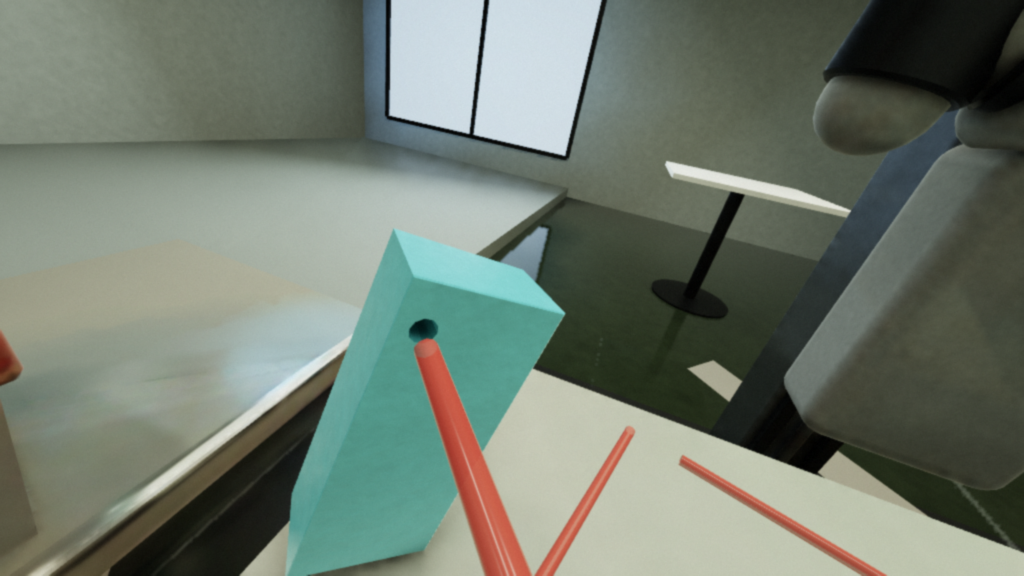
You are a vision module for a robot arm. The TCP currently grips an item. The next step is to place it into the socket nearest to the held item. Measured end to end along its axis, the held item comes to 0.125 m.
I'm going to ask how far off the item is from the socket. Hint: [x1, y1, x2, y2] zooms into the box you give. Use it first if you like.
[330, 280, 500, 450]
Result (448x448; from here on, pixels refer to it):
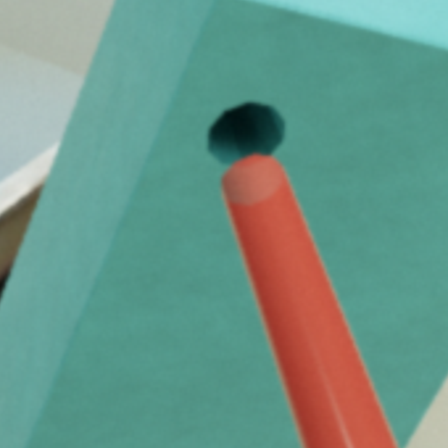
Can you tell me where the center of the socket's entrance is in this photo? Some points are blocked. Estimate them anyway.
(246, 135)
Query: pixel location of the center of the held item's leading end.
(252, 180)
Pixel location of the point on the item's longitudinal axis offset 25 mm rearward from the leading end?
(340, 422)
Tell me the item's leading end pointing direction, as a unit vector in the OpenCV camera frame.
[-0.42, -0.51, 0.75]
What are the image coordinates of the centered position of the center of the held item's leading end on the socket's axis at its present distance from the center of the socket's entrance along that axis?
(255, 157)
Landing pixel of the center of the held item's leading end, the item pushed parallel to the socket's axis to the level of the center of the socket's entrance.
(244, 157)
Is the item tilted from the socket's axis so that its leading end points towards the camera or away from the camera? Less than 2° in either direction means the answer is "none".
none
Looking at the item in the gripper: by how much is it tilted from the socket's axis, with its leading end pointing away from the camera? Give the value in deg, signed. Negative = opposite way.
-1
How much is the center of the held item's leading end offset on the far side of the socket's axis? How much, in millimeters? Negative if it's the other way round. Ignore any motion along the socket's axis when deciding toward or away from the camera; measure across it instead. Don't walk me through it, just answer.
2.2
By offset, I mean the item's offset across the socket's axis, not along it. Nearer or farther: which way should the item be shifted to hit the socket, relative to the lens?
Nearer
